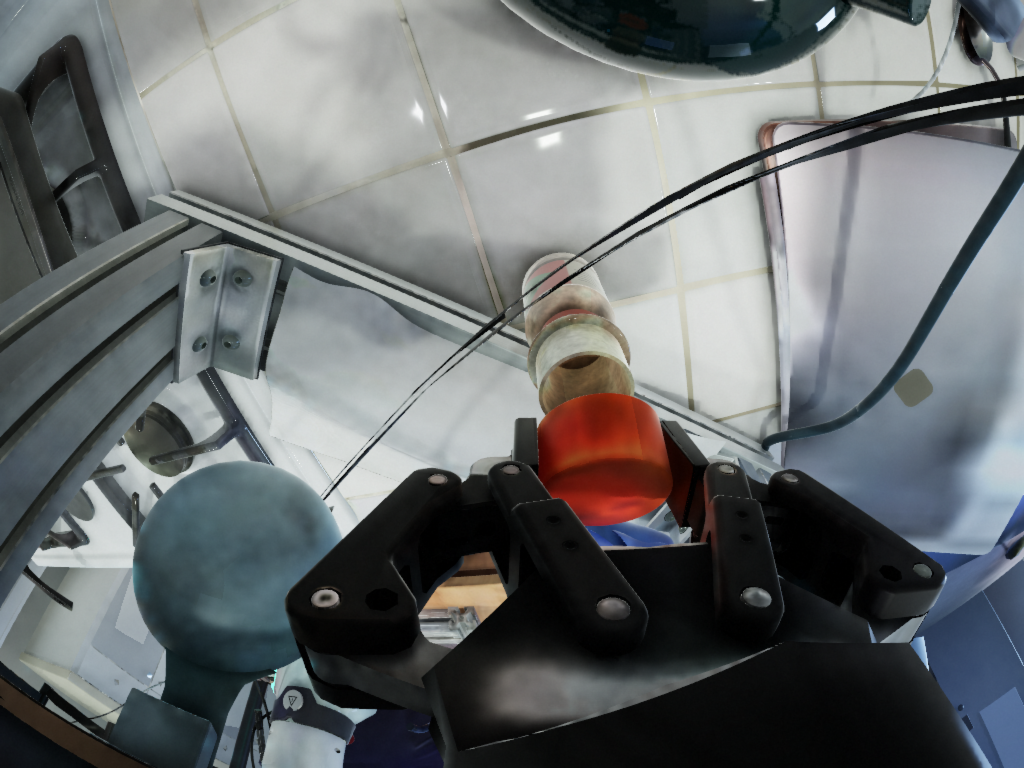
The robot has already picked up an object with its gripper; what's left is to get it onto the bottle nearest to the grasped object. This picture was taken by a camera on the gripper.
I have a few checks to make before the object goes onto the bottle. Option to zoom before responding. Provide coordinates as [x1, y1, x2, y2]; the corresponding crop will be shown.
[440, 290, 730, 580]
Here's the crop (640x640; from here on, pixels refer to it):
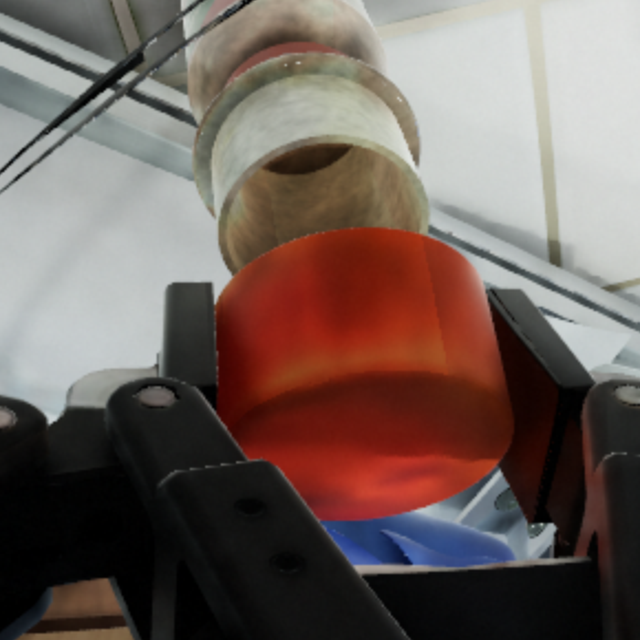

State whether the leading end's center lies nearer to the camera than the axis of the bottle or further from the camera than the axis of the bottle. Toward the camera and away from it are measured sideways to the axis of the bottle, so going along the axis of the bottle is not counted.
nearer

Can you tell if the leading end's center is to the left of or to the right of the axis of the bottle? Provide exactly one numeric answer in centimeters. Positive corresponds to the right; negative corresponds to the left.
0.1

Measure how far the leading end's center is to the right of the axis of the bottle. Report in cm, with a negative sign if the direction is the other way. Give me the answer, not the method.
0.1

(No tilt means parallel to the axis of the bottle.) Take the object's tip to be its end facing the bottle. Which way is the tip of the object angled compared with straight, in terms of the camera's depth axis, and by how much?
Toward the camera, 13.2°

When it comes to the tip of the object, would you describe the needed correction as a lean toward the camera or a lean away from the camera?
Away

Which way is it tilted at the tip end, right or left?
right

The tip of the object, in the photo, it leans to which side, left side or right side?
right
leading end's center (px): [349, 318]
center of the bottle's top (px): [324, 228]
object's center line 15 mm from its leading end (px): [359, 400]
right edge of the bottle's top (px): [429, 202]
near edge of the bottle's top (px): [302, 137]
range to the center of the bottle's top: 18.9 cm
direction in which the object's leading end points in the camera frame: [0.01, -0.73, 0.68]
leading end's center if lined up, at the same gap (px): [347, 327]
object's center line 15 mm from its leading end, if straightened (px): [364, 383]
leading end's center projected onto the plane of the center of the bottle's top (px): [325, 220]
